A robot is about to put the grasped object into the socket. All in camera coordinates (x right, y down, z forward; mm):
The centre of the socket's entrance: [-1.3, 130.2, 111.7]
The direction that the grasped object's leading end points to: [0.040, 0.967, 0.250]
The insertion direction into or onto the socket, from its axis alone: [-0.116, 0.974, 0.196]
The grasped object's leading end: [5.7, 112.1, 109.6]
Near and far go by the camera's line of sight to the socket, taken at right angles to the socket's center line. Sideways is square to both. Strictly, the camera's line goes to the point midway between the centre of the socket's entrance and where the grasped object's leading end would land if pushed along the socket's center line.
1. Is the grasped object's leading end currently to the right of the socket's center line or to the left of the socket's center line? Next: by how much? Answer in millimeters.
Right, 4 mm
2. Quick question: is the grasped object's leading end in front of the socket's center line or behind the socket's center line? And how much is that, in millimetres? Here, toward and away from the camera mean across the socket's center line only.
Behind, 3 mm
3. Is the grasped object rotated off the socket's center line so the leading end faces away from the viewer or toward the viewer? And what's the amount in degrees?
Away, 5 degrees
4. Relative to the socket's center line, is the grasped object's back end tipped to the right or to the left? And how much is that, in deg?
Left, 8 degrees
